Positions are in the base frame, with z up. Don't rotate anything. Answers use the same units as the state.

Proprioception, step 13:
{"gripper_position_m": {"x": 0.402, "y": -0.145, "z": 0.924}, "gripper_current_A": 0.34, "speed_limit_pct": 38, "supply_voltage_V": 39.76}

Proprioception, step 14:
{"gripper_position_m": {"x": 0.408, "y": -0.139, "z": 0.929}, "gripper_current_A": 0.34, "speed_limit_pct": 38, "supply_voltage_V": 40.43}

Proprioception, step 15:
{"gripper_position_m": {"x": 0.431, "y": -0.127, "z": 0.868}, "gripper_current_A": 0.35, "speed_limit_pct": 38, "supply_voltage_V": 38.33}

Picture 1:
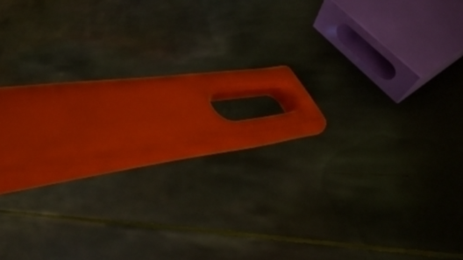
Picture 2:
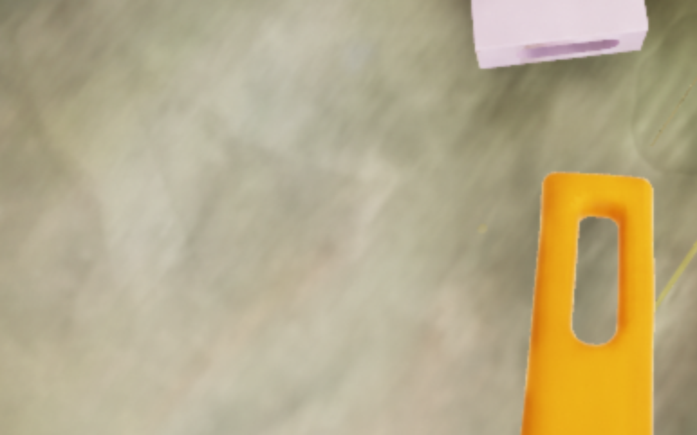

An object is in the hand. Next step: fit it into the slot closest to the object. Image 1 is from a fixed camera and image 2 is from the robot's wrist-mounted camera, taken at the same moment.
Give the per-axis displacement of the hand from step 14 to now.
{"x": 0.023, "y": 0.012, "z": -0.061}
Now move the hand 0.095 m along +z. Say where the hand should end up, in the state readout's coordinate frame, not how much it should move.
{"x": 0.431, "y": -0.127, "z": 0.963}
